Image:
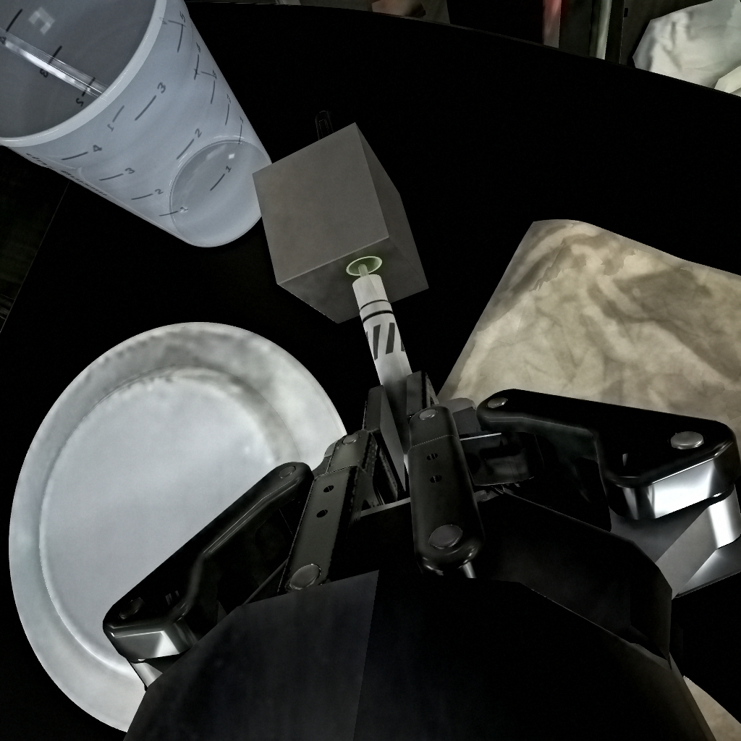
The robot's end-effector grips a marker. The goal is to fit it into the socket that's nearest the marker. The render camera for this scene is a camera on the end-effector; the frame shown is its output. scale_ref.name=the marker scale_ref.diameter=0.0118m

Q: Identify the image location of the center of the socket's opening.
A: (364, 266)

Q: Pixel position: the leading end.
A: (361, 264)

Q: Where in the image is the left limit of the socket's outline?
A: (348, 270)

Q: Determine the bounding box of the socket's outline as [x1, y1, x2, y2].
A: [348, 257, 379, 274]

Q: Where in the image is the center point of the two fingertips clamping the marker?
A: (404, 405)

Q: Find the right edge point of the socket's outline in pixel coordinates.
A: (379, 261)

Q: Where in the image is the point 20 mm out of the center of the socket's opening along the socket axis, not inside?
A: (377, 312)

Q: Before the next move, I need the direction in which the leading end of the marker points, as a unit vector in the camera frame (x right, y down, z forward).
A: [-0.27, -0.93, 0.26]

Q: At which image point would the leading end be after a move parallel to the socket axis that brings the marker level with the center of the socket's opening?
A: (360, 259)

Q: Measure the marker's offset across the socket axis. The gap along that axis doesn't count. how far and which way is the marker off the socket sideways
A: 0.8 mm left

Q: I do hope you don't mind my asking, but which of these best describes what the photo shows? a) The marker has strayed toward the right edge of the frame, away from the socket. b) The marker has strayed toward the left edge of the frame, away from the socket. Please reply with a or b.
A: b

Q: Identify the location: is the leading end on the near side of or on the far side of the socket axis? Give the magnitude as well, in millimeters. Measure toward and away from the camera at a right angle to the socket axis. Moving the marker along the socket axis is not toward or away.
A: 6.1 mm to the near side

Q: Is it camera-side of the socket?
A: Yes.

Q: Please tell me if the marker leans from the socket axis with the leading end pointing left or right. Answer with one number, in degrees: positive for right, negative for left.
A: -1.4

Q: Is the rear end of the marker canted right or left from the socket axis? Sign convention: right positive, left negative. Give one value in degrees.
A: 1.4

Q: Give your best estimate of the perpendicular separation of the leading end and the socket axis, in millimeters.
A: 6.2
